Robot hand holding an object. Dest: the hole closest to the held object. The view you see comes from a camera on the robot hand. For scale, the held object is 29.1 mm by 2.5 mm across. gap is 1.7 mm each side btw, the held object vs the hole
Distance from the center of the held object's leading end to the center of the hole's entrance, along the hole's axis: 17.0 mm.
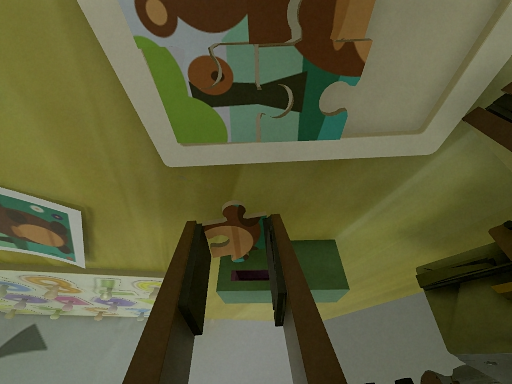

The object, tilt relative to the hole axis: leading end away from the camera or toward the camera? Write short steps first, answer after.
If it were straight, the object would be seen about 23° from end-on
It's seen about 27° from end-on
Its back end leans 27 - 23 = 4° away from the camera, so its leading end points toward the camera
=> toward
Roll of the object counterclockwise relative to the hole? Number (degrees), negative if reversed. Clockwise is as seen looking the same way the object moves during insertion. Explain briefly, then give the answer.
Across its leading end, its midline runs from (234, 261) to (246, 258)
Matched to the hole, that would run from (234, 259) to (246, 259)
So it's rolled about 12° counterclockwise
=> 12
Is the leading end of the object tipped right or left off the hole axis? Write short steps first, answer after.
Leading end at (240, 259)
50 mm back along its center line: (232, 202)
If it were straight, that would be at (226, 210)
The difference has a component of 7.8 px right
At about 2.47 px/mm, that's 7.8 / 2.47 = 3.2 mm
Its back end leans asin(3.2 / 50) = 4° that way, so its leading end points left
=> left
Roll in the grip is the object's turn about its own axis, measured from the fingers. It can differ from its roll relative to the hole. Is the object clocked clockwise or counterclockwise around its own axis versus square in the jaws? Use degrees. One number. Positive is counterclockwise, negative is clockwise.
6
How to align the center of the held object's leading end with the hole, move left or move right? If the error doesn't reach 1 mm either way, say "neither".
right
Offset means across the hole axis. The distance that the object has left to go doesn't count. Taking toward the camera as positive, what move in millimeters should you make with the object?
5.7 mm
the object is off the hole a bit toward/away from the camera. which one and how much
away, 5.7 mm
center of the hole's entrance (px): (260, 275)
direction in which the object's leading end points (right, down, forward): [0.01, 0.72, 0.69]
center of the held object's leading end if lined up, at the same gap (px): (259, 265)
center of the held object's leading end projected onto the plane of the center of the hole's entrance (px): (243, 270)
